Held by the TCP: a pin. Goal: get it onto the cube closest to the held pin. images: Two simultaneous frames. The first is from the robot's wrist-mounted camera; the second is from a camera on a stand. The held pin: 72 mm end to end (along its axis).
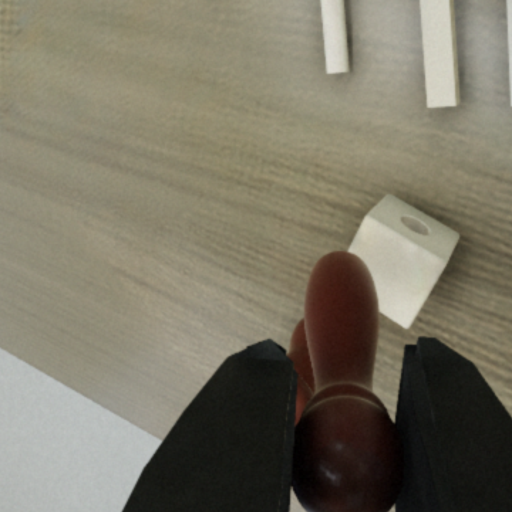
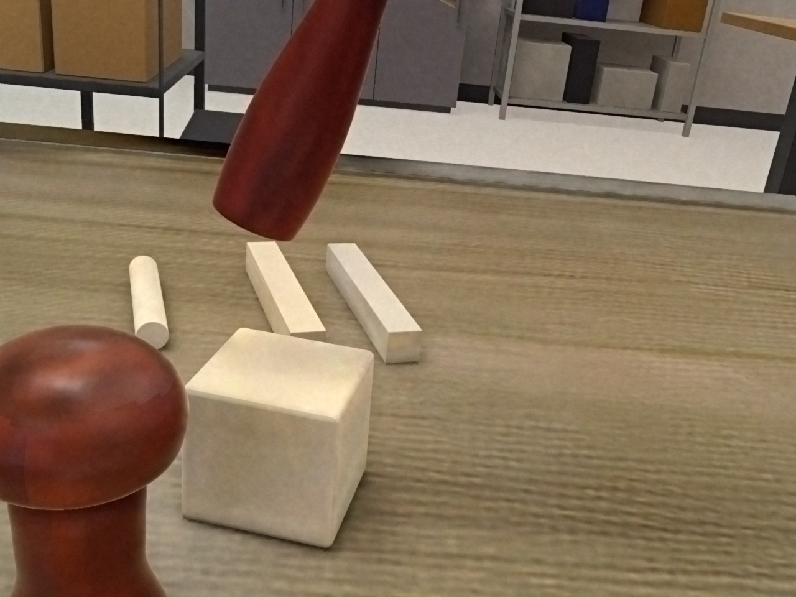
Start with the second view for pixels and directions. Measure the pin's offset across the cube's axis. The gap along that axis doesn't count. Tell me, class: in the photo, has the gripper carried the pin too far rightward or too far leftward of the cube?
It has carried it too far leftward.

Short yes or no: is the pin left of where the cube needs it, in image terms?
Yes

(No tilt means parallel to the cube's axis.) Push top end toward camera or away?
toward

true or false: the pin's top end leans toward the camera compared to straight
false

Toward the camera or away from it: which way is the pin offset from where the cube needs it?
Away

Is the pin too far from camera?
Yes

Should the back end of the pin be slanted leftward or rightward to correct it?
It should be slanted leftward.

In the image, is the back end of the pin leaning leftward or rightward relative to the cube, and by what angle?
Rightward, 21.3°

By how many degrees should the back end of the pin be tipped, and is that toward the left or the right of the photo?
21.3°, toward the left.
